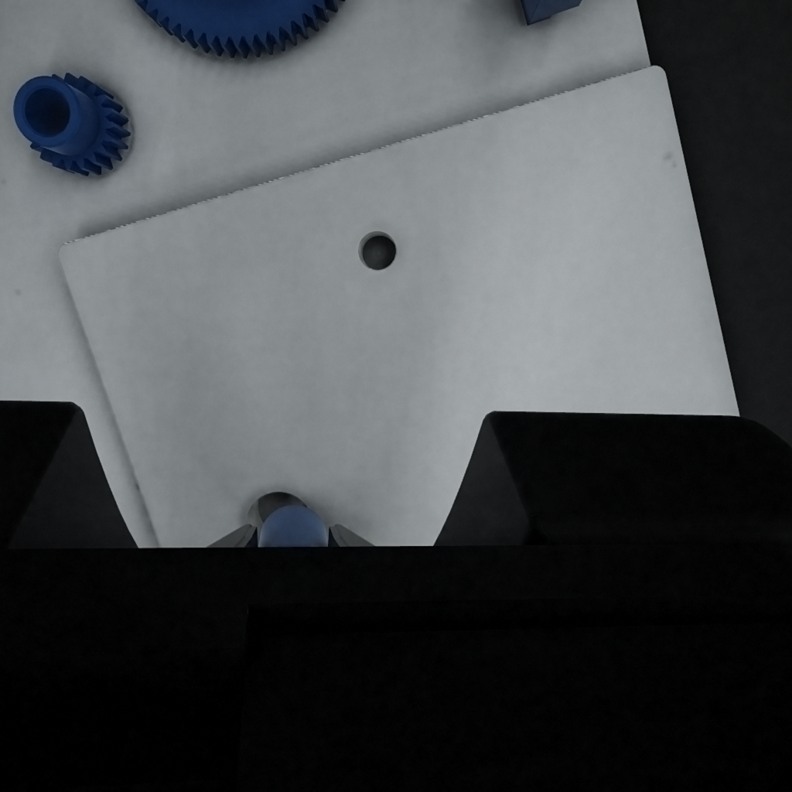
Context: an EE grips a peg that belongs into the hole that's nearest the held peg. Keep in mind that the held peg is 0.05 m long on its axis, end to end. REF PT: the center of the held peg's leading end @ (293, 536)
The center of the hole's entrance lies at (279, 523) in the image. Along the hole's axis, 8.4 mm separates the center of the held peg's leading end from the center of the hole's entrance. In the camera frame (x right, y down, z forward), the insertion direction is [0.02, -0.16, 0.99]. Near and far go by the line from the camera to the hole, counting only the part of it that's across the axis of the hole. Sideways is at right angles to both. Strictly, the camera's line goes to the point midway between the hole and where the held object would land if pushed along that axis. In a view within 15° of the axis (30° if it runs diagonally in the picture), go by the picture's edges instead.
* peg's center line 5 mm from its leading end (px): (293, 542)

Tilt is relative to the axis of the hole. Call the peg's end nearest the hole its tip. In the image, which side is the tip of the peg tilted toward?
Left

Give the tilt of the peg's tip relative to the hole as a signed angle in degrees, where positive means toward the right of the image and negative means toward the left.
-5.5°
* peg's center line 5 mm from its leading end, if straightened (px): (290, 544)
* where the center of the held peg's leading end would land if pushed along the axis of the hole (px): (298, 525)

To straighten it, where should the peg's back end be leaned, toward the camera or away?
It should be leaned away from the camera.

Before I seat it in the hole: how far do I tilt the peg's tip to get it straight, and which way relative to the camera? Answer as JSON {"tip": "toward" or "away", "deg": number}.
{"tip": "toward", "deg": 8.3}
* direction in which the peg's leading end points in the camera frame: [-0.13, -0.07, 0.99]
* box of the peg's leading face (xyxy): [260, 504, 326, 568]
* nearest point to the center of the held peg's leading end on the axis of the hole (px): (273, 535)
